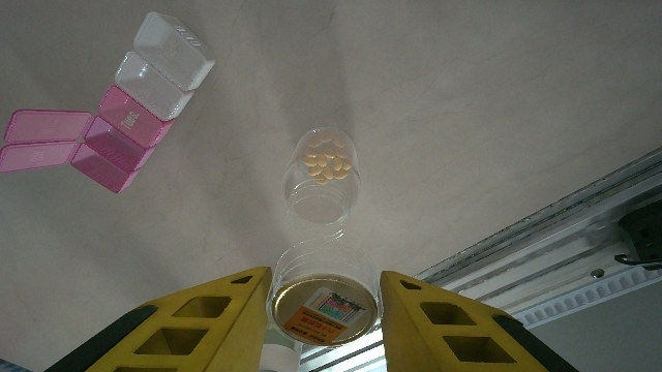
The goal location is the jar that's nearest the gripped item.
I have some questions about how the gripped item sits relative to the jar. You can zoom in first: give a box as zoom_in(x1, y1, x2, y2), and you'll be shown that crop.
zoom_in(210, 172, 410, 372)
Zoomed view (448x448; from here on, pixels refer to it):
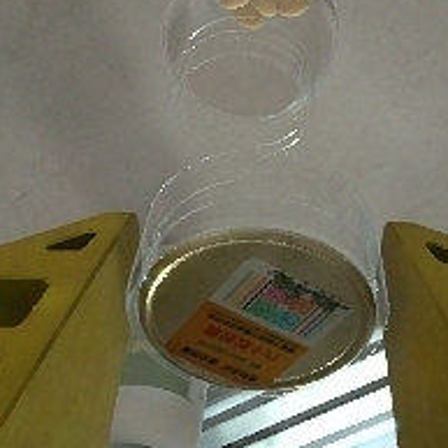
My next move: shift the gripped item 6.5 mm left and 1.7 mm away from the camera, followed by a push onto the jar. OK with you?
Yes. It's already straight, so go ahead.
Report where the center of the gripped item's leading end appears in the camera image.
[261, 240]
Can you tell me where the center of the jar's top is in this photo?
[240, 110]
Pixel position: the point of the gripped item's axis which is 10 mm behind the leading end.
[257, 290]
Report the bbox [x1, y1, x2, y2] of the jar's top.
[167, 48, 312, 166]
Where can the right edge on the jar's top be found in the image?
[312, 117]
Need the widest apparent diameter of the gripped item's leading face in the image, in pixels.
230
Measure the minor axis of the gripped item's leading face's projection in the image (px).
167
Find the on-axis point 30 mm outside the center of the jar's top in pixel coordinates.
[227, 207]
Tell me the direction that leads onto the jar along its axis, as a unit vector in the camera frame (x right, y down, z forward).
[0.03, -0.47, 0.88]
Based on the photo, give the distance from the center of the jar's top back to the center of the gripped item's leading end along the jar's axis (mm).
38.2
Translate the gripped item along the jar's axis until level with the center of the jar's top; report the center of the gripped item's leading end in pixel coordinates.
[269, 107]
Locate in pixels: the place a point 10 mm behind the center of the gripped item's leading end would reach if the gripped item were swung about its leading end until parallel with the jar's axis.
[257, 291]
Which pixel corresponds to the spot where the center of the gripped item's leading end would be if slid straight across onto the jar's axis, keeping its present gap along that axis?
[222, 243]
